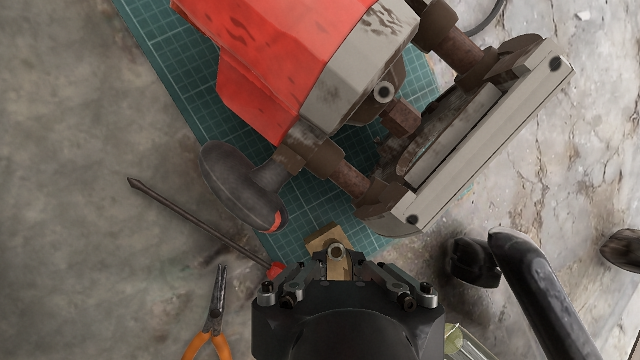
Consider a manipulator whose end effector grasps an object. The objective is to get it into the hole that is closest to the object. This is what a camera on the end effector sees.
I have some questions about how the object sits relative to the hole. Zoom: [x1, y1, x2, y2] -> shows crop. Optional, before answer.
[280, 200, 380, 300]
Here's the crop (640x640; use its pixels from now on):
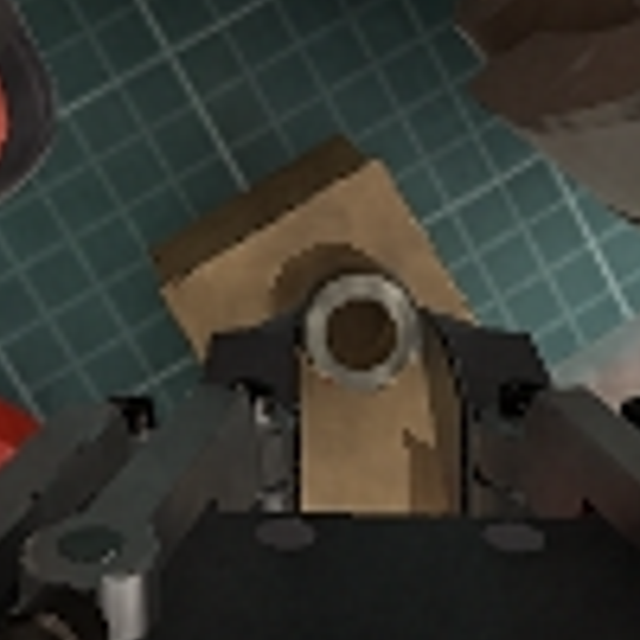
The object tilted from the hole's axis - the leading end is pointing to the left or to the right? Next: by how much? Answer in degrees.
3° right
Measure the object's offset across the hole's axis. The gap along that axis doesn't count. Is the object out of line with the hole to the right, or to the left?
right
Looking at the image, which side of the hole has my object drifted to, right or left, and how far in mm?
Right, 3.2 mm
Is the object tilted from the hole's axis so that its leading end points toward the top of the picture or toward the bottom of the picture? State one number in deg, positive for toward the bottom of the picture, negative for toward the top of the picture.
-6
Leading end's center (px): (356, 318)
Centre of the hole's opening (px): (332, 307)
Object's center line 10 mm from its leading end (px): (360, 330)
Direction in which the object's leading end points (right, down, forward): [0.02, 0.12, 0.99]
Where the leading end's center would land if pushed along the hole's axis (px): (353, 315)
